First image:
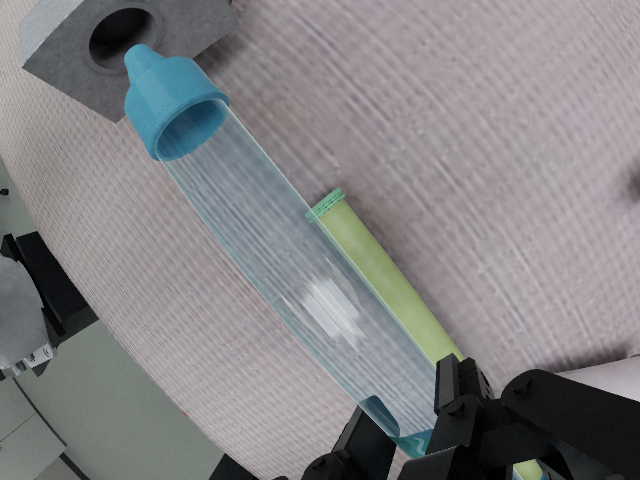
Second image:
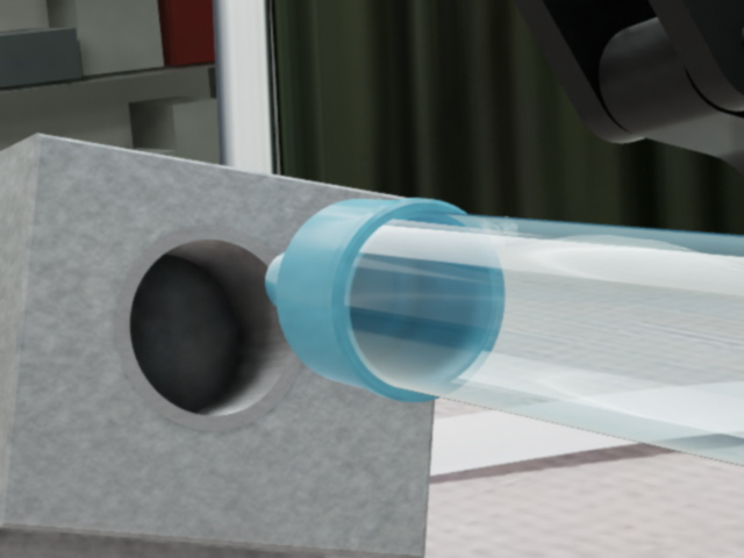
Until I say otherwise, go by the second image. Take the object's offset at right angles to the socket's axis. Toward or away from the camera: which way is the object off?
Away from the camera
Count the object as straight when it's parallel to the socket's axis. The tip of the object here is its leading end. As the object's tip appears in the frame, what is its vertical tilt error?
Tip tilted up
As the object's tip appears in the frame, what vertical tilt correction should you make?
Tip tilted down
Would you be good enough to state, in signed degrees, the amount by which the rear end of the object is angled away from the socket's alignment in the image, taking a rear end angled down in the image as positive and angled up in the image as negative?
+10.0°
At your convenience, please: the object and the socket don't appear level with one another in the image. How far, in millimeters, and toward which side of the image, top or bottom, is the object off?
Toward the top, 5.7 mm
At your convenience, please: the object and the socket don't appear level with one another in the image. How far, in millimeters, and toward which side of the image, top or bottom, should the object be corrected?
Toward the bottom, 5.7 mm
